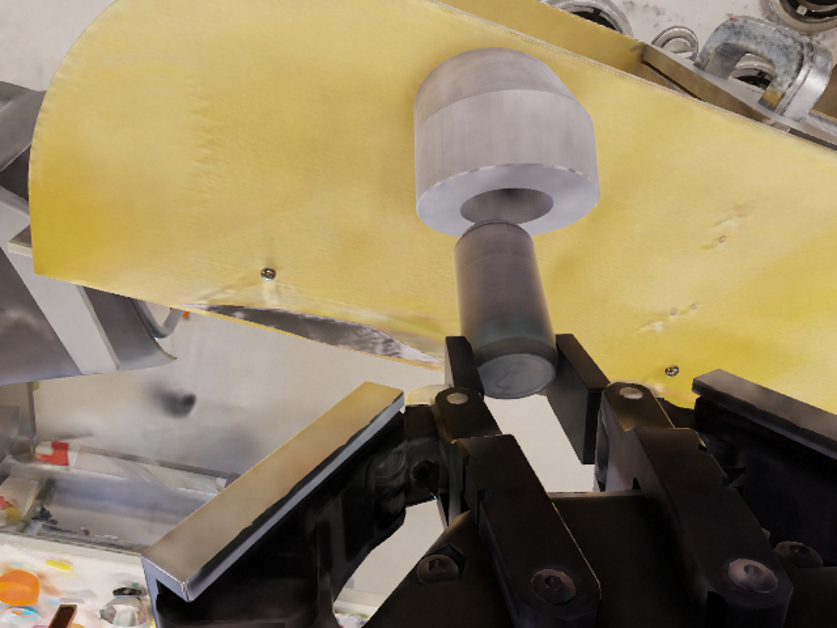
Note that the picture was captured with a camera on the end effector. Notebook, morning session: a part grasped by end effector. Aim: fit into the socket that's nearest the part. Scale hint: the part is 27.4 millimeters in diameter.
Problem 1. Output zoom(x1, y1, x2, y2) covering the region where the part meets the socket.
zoom(340, 110, 690, 460)
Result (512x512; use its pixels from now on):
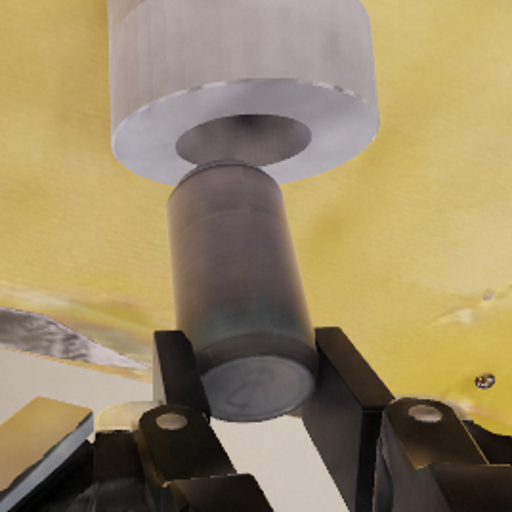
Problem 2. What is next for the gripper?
Swing the part's tail end 5° to the left and 27° further from the camera, pivoting on its leading end. Move the part 5.5 mm to the right. Then slide it straight in.
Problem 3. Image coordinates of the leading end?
(222, 198)
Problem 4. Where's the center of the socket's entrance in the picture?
(242, 143)
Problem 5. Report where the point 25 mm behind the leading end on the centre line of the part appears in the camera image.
(235, 277)
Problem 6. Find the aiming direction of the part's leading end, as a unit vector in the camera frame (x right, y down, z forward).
[-0.03, -0.76, 0.65]
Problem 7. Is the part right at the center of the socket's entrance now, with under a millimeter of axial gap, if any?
no
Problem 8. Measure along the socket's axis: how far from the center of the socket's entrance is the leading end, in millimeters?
13.0 mm
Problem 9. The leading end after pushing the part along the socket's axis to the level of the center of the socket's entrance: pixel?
(219, 146)
